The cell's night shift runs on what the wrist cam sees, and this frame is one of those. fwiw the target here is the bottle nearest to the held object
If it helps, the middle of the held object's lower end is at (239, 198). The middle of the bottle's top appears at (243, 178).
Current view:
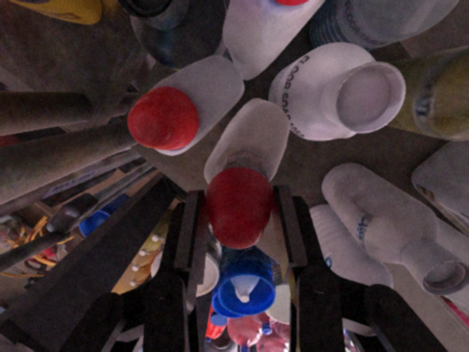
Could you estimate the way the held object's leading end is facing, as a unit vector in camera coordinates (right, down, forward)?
[0.05, -0.37, 0.93]
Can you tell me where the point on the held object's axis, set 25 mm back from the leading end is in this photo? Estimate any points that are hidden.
(237, 226)
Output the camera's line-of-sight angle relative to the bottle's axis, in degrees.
22.4°
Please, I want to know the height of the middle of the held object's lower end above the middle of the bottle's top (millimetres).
15 mm
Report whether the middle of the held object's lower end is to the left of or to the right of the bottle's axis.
left
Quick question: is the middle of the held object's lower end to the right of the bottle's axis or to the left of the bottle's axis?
left
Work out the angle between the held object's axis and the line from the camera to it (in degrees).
27.7°
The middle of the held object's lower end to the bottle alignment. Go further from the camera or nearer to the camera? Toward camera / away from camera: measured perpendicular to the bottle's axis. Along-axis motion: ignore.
nearer
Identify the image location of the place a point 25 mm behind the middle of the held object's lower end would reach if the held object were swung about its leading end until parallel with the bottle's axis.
(237, 226)
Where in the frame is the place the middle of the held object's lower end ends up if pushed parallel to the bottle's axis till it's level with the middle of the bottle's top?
(240, 186)
